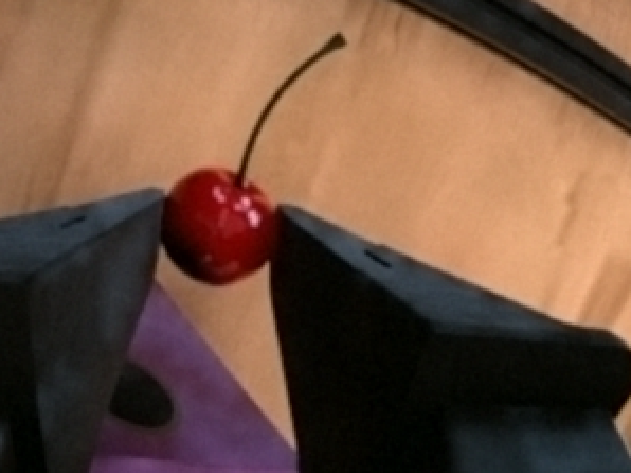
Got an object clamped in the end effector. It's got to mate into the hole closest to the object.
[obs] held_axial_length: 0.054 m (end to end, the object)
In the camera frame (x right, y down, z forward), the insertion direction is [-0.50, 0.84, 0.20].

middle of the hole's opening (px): (126, 388)
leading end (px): (194, 269)
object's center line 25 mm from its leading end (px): (253, 162)
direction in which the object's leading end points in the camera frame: [-0.47, 0.81, 0.35]
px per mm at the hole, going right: 4.6
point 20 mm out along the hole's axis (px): (168, 314)
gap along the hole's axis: 31.7 mm
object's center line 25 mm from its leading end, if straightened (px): (257, 161)

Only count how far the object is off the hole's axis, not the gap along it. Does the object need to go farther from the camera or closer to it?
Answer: Farther from the camera, by 2.2 mm.

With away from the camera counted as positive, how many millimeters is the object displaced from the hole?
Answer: -2.2 mm

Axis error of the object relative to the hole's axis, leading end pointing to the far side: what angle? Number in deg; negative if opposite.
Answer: 9

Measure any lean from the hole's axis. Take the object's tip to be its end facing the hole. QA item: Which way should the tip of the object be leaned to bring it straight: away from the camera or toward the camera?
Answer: The tip should be leaned 9° toward the camera.
